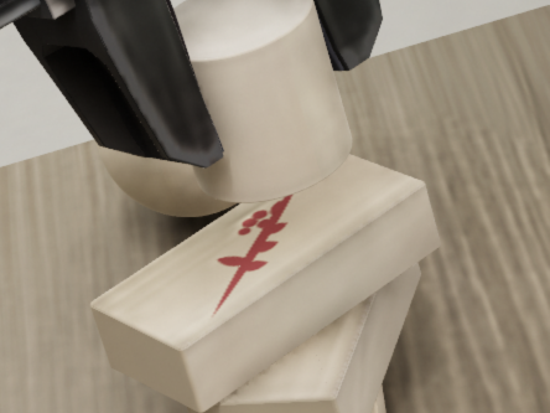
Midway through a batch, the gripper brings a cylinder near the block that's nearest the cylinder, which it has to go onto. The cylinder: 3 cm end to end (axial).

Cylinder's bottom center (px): (274, 159)
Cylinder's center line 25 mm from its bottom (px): (239, 40)
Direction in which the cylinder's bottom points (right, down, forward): [0.27, 0.85, 0.46]
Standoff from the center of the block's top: 20.4 mm

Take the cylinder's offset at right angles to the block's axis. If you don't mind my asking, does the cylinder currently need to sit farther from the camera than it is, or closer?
farther

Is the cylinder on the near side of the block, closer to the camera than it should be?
Yes

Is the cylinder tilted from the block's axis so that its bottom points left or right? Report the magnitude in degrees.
Right, 0.2°
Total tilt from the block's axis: 0.5°
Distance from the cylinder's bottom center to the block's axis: 11.1 mm
